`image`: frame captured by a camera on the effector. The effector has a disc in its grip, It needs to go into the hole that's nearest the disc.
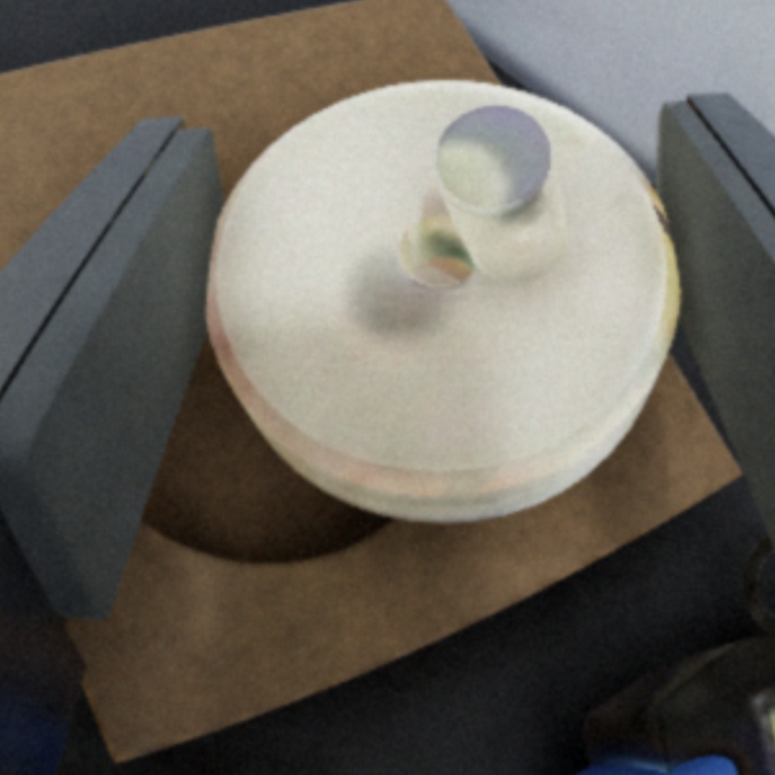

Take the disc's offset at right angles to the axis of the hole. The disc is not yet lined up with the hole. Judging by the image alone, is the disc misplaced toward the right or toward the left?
Toward the right
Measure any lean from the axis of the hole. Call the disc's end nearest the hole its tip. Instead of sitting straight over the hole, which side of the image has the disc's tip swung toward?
Right
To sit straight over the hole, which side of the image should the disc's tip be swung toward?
Left
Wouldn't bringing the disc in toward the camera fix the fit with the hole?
Yes
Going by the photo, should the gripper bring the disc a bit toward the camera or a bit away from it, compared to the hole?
A bit toward the camera, 4 mm.
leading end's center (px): x=444, y=316
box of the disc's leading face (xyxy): [235, 148, 655, 526]
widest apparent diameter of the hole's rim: 385 px
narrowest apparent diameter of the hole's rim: 352 px
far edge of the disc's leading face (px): x=480, y=150
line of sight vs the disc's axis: 27.0 degrees
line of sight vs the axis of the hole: 22.3 degrees
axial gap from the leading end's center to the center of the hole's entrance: 16 mm
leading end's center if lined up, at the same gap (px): x=268, y=304
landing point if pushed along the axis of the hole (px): x=412, y=380
